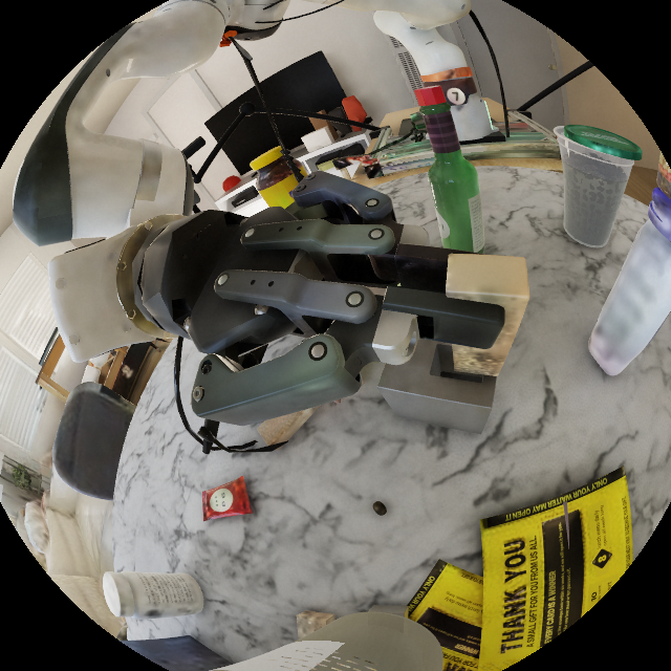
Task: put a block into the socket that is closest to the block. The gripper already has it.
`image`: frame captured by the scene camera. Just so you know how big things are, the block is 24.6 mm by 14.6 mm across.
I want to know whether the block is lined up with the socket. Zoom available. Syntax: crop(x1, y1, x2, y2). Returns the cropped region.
crop(270, 200, 540, 470)
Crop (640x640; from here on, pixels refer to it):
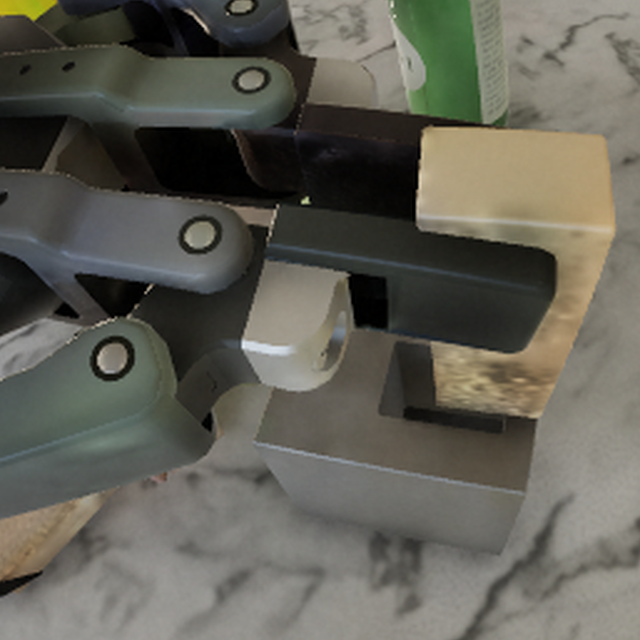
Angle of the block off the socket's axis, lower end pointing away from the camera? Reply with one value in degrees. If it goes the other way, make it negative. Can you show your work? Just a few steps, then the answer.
If it were straight, the block would be seen about 28° from end-on
It's seen about 19° from end-on
Its tail end leans 28 - 19 = 9° nearer to the camera, so its lower end points further from the camera
Answer: 9
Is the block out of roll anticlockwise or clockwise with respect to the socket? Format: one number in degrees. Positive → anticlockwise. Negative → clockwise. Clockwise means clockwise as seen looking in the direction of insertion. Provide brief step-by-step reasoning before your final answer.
Across its lower end, its midline runs from [440, 376] to [543, 388]
Matched to the socket, that would run from [440, 374] to [543, 389]
So it's rolled about 2° anticlockwise
Answer: 2
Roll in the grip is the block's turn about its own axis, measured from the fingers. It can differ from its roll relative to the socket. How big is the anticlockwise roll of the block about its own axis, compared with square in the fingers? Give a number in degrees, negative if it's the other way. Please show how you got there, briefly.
Across its lower end, its midline runs from [440, 376] to [543, 388]
Square in the fingers, that would run from [440, 374] to [543, 389]
So it's rolled about 2° anticlockwise
Answer: 2
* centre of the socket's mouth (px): [447, 385]
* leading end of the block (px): [492, 382]
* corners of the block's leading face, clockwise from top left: [444, 346], [545, 357], [540, 419], [436, 406]
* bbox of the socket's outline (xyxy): [376, 340, 514, 434]
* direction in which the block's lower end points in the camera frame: [0.44, 0.42, 0.80]
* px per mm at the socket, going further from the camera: 3.8
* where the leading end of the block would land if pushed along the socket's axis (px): [491, 389]
